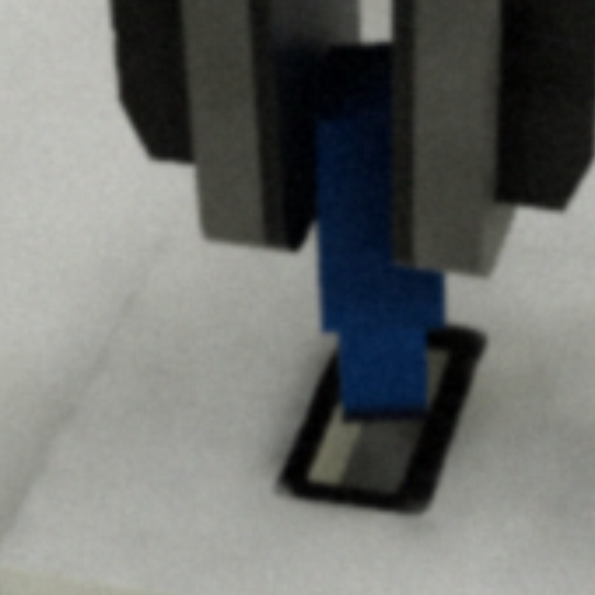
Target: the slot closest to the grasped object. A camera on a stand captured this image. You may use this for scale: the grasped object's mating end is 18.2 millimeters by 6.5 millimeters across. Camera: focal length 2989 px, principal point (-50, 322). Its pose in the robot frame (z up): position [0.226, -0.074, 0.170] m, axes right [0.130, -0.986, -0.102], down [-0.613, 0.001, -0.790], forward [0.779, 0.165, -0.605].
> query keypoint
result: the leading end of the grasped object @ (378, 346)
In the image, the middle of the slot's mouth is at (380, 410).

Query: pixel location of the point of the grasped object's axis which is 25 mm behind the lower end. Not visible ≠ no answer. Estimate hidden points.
(373, 87)
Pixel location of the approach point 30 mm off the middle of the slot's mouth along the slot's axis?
(374, 99)
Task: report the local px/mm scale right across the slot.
12.5
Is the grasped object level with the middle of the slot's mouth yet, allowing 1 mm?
No
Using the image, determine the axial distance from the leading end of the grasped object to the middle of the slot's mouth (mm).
6 mm
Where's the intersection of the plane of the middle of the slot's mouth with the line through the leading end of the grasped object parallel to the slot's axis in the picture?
(379, 406)
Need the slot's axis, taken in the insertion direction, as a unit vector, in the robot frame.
[0.00, 0.00, -1.00]
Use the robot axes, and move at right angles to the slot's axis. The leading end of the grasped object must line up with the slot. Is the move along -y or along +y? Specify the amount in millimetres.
0 mm
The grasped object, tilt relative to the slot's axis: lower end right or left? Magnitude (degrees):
0°
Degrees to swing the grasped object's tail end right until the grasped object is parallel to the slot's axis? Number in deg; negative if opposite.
0
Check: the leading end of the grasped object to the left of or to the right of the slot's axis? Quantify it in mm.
0 mm
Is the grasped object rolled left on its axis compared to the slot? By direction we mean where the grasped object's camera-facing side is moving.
No
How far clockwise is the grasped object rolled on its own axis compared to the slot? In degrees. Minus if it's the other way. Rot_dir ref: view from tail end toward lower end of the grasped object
-17
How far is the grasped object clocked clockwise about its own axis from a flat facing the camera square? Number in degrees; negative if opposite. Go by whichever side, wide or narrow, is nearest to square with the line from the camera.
-2
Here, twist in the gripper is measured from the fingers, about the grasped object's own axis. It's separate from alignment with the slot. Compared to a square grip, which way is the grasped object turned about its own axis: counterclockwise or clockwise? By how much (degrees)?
Counterclockwise, 17°
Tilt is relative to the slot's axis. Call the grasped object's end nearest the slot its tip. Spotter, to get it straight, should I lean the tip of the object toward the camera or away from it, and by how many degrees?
Toward the camera, 2°
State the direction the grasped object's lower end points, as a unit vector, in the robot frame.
[0.03, 0.00, -1.00]
